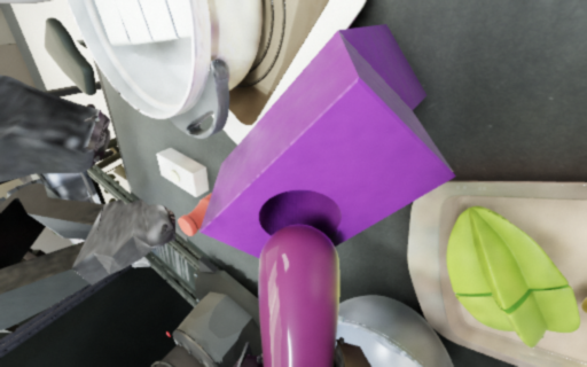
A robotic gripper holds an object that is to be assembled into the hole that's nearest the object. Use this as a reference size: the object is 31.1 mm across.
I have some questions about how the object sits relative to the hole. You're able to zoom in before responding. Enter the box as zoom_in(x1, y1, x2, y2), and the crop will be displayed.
zoom_in(190, 117, 440, 367)
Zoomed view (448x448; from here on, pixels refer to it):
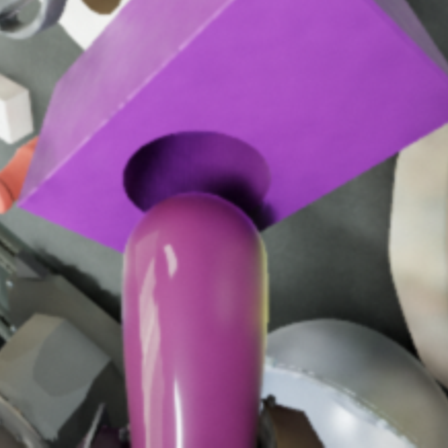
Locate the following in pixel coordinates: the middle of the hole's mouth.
x=196, y=183
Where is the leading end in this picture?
x=195, y=195
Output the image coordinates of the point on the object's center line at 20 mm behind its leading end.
x=194, y=285
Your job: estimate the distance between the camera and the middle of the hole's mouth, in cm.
11.2 cm
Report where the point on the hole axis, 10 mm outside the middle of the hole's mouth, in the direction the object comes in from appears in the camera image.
x=197, y=219
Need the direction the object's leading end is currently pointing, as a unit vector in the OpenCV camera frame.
[0.01, -0.89, 0.46]
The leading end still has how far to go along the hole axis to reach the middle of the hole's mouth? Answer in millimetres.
2 mm
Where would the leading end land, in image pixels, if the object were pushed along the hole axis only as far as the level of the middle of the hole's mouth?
x=195, y=188
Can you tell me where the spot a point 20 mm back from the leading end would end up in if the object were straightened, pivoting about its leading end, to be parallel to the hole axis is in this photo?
x=196, y=274
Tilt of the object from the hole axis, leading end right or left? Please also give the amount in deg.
1° right
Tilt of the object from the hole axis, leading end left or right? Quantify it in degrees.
1° right
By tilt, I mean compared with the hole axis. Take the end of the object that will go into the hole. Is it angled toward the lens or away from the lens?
Toward the lens
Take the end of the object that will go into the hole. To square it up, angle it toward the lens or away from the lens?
Away from the lens
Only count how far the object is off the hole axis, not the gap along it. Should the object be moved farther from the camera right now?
No
